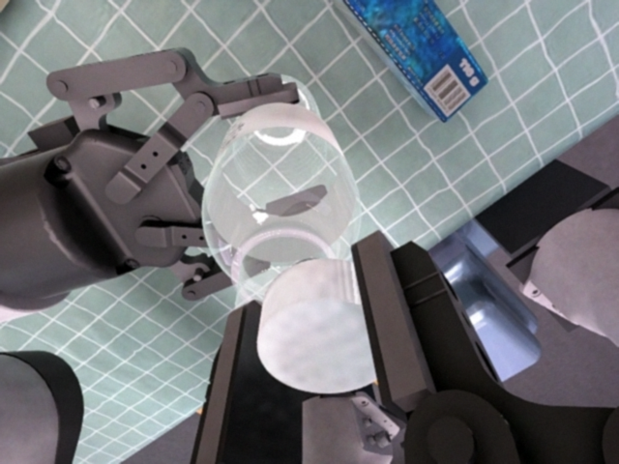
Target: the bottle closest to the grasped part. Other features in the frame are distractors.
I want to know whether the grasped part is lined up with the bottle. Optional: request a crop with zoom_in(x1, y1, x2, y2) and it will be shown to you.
zoom_in(200, 150, 490, 440)
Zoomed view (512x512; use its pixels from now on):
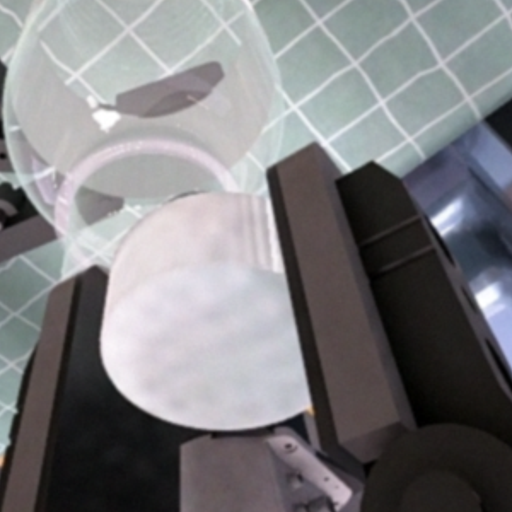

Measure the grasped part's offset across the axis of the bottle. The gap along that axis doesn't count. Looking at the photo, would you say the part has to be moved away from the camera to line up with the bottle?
Yes

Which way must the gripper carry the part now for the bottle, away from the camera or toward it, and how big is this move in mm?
Away from the camera, 3 mm.

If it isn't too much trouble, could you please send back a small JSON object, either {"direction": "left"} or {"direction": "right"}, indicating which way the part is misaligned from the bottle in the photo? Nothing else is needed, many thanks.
{"direction": "right"}

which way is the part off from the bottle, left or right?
right

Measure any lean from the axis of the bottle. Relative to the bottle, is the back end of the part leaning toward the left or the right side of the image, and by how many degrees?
Toward the left side, 5 degrees

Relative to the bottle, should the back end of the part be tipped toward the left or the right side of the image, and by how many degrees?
Toward the right side, 5 degrees
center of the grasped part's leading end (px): (221, 277)
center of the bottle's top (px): (152, 277)
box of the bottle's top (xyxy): [61, 206, 241, 339]
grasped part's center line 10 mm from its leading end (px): (223, 336)
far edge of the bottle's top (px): (160, 339)
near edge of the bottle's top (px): (142, 205)
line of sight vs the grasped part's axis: 45°
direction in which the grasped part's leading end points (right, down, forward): [0.02, -0.55, 0.84]
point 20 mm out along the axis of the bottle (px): (156, 397)
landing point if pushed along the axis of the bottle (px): (218, 257)
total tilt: 6°
